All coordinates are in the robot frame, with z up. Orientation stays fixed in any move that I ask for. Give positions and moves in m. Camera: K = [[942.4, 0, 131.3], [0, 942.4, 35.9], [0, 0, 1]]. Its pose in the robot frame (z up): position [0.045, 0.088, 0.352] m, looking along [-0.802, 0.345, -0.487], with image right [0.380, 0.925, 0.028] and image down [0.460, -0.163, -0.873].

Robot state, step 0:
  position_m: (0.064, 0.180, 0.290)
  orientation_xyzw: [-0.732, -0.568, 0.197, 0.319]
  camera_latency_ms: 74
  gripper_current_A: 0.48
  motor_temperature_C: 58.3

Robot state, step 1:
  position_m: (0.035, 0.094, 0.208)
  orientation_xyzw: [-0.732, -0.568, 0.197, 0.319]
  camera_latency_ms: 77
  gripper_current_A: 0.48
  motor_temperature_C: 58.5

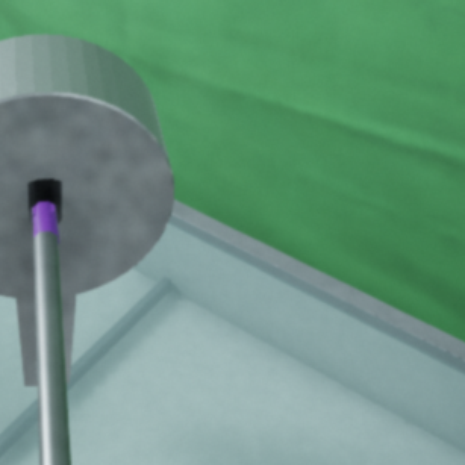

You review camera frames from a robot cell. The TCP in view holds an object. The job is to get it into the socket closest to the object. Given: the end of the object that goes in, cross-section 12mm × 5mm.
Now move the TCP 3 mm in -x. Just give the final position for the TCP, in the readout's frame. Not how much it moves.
(0.032, 0.094, 0.208)
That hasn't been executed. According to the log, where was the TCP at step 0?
(0.064, 0.180, 0.290)
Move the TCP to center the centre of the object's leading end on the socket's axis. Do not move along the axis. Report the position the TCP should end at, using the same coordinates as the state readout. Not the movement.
(0.035, 0.094, 0.203)
